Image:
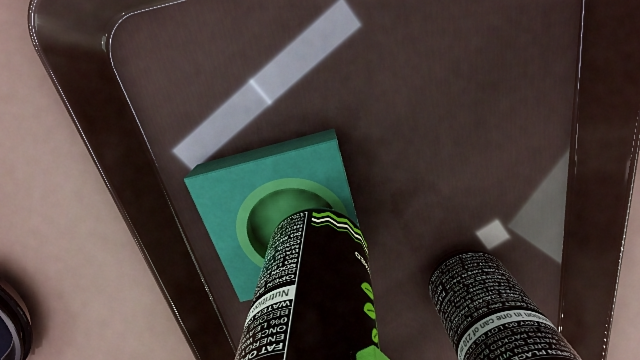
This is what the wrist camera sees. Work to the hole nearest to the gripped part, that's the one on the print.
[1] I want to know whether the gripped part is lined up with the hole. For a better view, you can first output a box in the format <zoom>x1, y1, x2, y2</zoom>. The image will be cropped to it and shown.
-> <zoom>180, 70, 470, 360</zoom>
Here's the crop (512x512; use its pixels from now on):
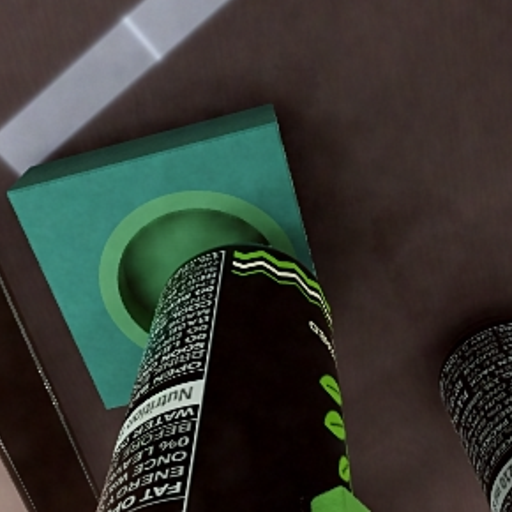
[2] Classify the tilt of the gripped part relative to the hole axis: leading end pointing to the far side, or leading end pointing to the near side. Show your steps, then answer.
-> If it were straight, the gripped part would be seen about 33° from end-on
It's seen about 37° from end-on
Its rear end leans 37 - 33 = 4° to the far side, so its leading end points to the near side
Answer: Near side
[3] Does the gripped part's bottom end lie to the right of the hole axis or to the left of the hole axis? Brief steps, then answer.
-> Leading end at (245, 298), hole at (200, 283)
Gap along the axis ≈ 8.2 mm
Pushed straight in, it lands at (245, 284)
Its miss has a component of 45.2 px right
Scale that way ≈ 3.01 px/mm
Offset = 45.2 / 3.01 = 15.0 mm
Answer: Right
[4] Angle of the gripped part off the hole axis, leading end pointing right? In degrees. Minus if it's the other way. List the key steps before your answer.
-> Leading end at (245, 298)
50 mm back along its center line: (235, 422)
If it were straight, that would be at (247, 411)
The difference has a component of 11.8 px left
At about 4.09 px/mm, that's 11.8 / 4.09 = 2.9 mm
Its rear end leans asin(2.9 / 50) = 3° that way, so its leading end points right
Answer: 3
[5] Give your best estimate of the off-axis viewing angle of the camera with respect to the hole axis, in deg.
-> 32 degrees
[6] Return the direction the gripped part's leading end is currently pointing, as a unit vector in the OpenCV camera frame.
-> [0.05, -0.45, 0.89]
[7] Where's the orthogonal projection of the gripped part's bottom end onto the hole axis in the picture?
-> (198, 296)
